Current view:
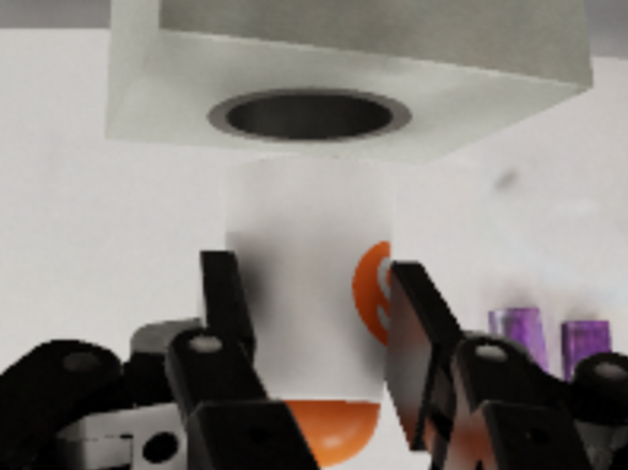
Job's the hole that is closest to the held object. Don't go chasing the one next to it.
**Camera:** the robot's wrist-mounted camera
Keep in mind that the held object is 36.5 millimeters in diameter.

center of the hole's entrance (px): (309, 119)
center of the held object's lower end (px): (308, 183)
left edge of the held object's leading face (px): (219, 183)
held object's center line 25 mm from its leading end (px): (307, 304)
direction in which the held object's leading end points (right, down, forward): [0.04, -0.97, 0.25]
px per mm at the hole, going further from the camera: 1.2
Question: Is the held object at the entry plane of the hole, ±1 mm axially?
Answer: no
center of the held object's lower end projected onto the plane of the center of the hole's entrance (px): (307, 102)
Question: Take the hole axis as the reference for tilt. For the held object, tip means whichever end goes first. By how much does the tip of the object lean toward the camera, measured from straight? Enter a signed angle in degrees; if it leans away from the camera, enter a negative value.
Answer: -5°
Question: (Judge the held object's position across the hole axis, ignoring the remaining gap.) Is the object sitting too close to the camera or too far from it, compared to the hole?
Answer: Too close
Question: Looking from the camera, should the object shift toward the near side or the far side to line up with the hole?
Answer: Far side
